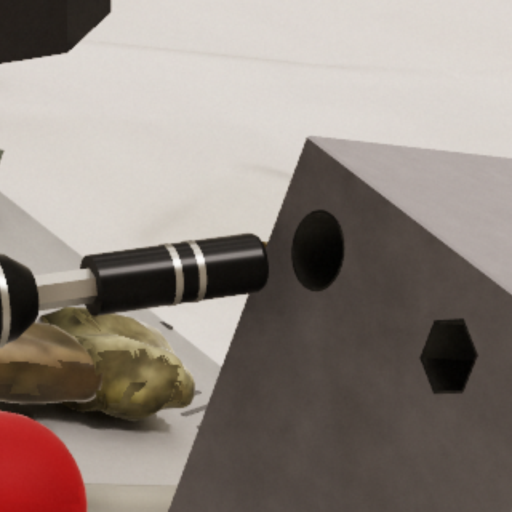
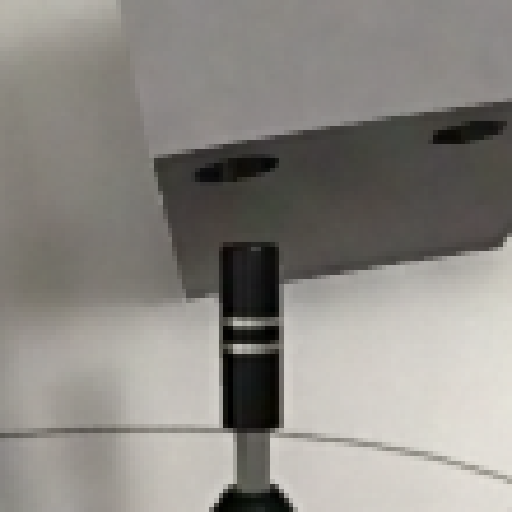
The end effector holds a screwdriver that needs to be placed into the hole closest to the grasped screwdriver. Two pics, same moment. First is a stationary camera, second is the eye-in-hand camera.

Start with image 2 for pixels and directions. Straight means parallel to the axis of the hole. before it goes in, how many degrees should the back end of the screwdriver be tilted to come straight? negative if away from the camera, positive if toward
+16.7°
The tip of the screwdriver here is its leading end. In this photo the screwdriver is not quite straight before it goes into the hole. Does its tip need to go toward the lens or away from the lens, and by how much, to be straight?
Away from the lens, 16.7°
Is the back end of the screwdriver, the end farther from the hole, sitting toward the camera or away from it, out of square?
Away from it
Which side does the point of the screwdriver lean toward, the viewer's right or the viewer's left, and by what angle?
The viewer's right, 10.0°
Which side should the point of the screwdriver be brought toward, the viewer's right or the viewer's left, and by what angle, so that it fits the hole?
The viewer's left, 10.0°
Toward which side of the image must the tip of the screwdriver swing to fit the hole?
Left
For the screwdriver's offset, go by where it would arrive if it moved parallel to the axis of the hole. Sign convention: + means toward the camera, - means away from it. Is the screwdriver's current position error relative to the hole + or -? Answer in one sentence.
The error is -.
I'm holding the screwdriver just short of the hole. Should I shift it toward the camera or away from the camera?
I should shift it toward the camera.
